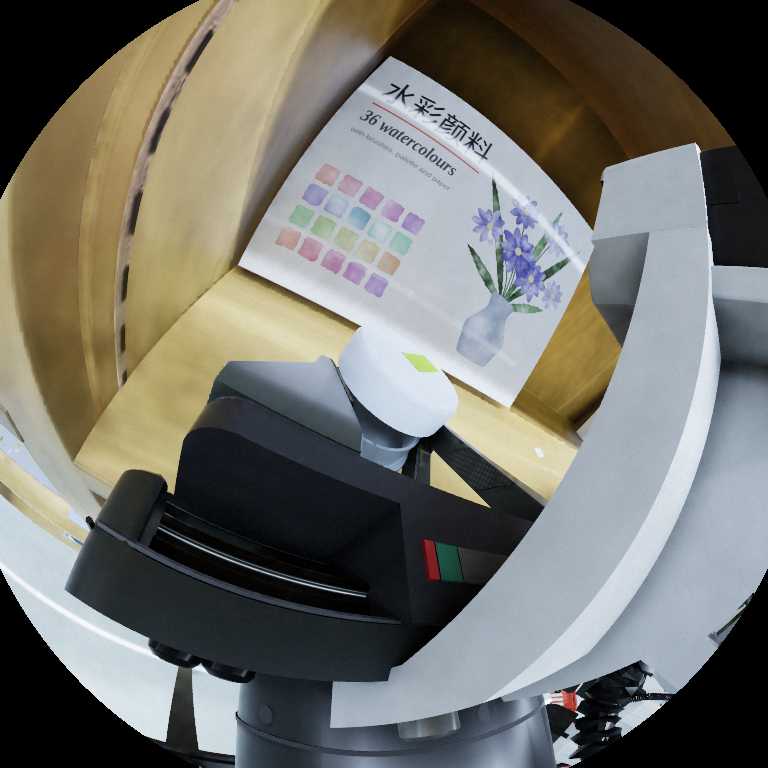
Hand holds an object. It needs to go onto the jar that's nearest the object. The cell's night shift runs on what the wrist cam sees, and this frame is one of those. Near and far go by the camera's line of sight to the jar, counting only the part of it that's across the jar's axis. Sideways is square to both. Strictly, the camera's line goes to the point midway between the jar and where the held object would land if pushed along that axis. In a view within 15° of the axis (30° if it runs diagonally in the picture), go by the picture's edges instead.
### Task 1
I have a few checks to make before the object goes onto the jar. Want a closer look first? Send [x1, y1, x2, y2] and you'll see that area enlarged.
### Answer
[300, 280, 500, 480]
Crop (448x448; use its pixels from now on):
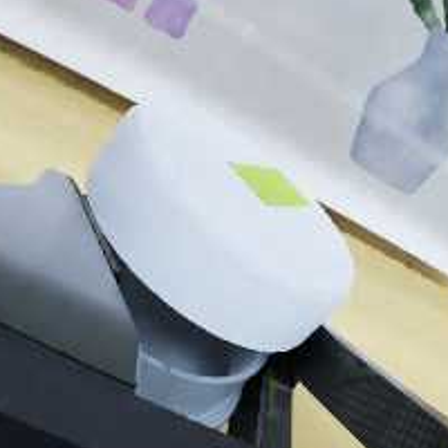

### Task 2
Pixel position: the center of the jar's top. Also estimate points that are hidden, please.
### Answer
[176, 275]

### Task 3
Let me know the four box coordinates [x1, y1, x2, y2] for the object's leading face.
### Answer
[83, 154, 305, 355]

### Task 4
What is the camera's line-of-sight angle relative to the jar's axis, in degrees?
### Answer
54

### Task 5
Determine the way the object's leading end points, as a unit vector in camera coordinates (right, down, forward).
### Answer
[-0.58, 0.70, 0.42]

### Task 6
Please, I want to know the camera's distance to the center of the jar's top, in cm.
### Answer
10.8 cm

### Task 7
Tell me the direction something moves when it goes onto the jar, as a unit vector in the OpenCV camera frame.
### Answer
[-0.55, 0.64, 0.54]

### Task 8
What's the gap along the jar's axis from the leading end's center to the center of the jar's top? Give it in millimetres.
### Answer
4 mm

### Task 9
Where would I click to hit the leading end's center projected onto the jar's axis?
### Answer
[187, 262]

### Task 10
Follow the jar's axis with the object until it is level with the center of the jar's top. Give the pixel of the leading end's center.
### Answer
[189, 259]

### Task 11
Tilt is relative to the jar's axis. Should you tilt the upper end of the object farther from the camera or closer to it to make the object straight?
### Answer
closer

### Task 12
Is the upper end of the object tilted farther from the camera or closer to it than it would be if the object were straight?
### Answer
farther

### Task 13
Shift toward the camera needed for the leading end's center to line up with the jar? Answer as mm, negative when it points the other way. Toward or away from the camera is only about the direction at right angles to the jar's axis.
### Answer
6

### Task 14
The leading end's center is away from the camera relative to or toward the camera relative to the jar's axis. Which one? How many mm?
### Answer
6 mm away
